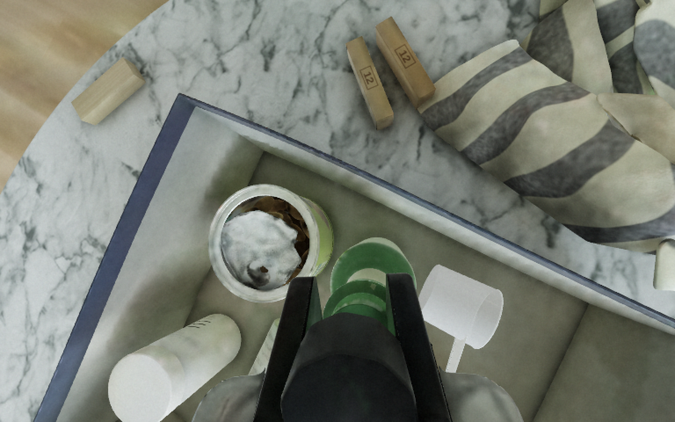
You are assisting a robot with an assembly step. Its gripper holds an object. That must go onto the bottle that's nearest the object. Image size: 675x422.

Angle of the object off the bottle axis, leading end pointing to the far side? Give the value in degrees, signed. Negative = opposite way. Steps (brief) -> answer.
If it were straight, the object would be seen about 25° from end-on
It's seen about 34° from end-on
Its tail end leans 34 - 25 = 9° to the far side, so its leading end points to the near side
So: -9
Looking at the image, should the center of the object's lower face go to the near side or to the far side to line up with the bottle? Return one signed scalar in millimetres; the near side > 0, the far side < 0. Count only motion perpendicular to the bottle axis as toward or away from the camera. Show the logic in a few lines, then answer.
Leading end at [350, 362], bottle at [359, 339]
Gap along the axis ≈ 22.0 mm
Pushed straight on, it lands at [359, 327]
Its miss has a component of 11.7 px to the near side
Scale that way ≈ 3.55 px/mm
Offset = 11.7 / 3.55 = 3.3 mm
So: -3.3
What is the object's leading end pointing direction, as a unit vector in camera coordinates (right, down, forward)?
[0.08, -0.11, 0.99]
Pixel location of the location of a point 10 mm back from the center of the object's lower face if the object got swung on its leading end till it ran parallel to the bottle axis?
[343, 387]
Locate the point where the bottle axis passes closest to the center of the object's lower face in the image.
[349, 378]
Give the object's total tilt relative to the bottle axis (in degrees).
11°
